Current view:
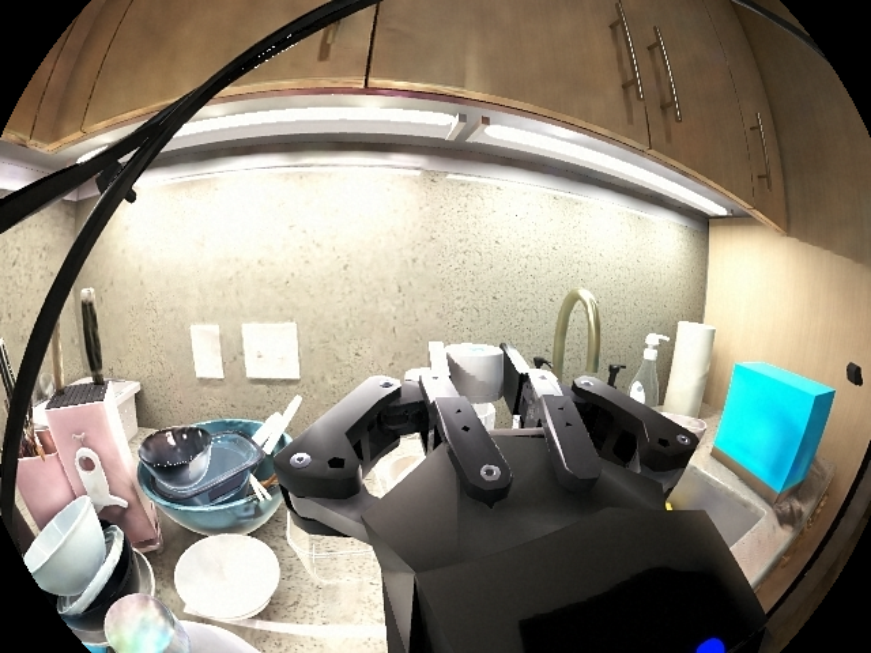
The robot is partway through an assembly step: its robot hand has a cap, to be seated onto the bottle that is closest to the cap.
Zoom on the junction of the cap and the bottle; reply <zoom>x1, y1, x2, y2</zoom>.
<zoom>430, 330, 570, 470</zoom>
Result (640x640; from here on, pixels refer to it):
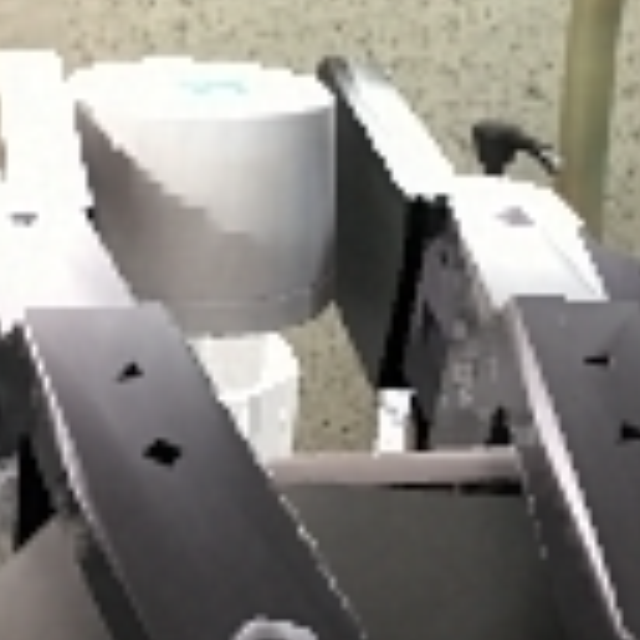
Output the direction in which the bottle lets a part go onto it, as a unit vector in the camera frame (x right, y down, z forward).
[-0.04, 0.99, 0.17]
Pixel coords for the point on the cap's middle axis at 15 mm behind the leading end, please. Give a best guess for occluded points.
[195, 157]
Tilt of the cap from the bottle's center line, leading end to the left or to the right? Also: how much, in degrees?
1° right
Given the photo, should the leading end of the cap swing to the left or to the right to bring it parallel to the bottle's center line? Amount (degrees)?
1° left
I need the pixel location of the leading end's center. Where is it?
[188, 288]
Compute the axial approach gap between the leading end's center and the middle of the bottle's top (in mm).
8.7
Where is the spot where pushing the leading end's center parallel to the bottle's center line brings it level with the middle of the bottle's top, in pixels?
[182, 359]
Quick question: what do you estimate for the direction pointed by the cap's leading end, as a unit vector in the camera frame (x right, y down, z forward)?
[-0.03, 0.99, 0.12]
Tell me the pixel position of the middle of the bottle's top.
[182, 353]
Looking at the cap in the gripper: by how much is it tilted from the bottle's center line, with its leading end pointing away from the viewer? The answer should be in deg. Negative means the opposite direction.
-2
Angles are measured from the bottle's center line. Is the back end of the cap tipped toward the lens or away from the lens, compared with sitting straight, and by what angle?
Away from the lens, 2°
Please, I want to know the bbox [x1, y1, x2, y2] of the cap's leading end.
[42, 245, 333, 340]
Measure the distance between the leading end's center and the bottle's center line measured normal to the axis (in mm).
1.9
